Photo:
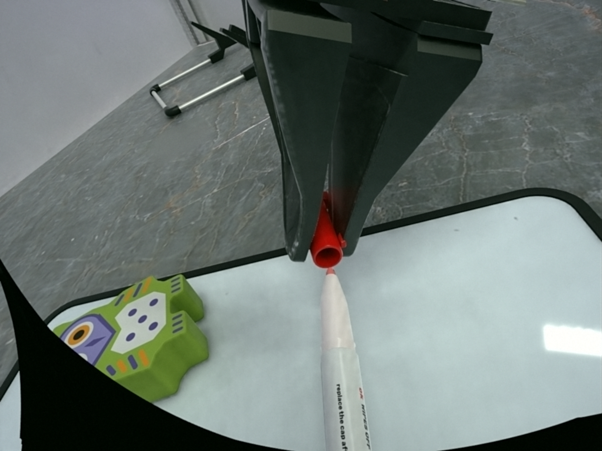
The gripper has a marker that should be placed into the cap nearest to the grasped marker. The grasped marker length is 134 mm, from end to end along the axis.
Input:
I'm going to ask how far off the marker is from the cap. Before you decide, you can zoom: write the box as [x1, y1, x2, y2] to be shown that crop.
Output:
[270, 200, 390, 320]
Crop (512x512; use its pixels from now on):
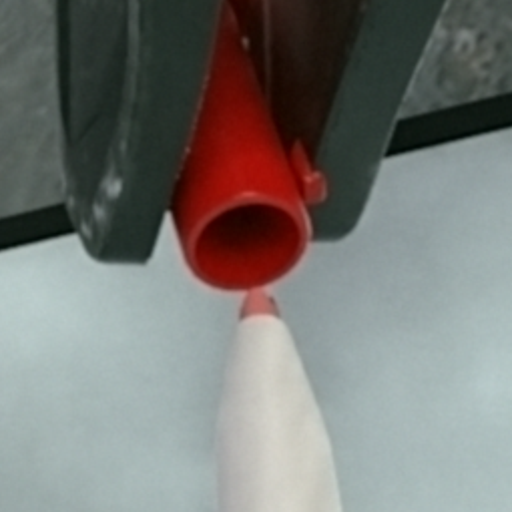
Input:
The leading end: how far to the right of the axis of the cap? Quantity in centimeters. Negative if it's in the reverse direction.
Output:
-0.05
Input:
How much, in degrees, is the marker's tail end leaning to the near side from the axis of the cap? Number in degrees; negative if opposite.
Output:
-1
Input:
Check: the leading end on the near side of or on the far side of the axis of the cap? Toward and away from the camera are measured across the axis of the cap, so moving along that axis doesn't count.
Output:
Near side
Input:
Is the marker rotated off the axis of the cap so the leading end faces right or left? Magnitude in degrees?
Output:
Right, 9°
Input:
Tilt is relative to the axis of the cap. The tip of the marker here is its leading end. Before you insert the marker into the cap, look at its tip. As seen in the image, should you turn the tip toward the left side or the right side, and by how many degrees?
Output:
The left side, 9 degrees
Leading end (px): [256, 292]
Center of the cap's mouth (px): [247, 244]
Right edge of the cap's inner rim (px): [299, 227]
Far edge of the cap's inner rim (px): [259, 282]
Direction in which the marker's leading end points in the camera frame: [-0.02, -0.64, 0.77]
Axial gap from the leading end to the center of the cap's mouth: 0.74 cm
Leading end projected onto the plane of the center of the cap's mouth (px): [236, 229]
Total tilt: 9°
